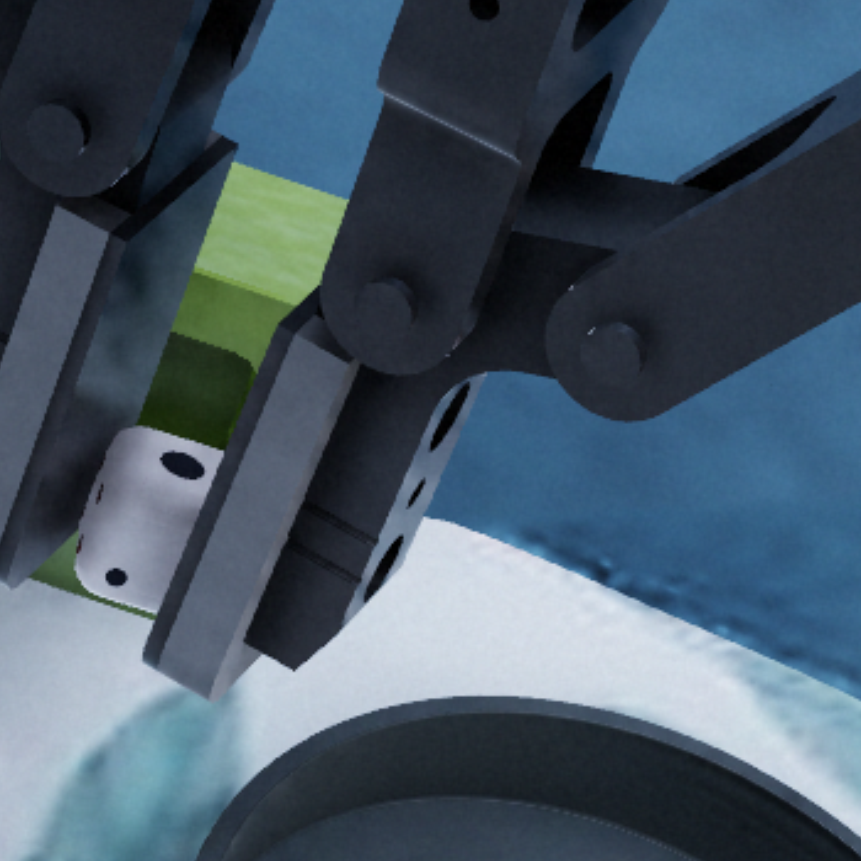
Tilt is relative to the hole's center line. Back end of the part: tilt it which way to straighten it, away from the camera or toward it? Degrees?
Toward the camera, 6°

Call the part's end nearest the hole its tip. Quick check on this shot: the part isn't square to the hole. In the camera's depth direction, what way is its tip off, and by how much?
Toward the camera, 6°

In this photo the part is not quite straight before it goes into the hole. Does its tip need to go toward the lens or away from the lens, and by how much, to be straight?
Away from the lens, 6°

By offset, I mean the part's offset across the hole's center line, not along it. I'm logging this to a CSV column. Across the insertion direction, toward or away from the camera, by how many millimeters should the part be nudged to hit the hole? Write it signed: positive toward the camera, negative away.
-2

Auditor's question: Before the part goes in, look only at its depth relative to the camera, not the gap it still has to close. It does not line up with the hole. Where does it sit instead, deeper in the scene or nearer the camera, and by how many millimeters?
Nearer the camera, 2 mm
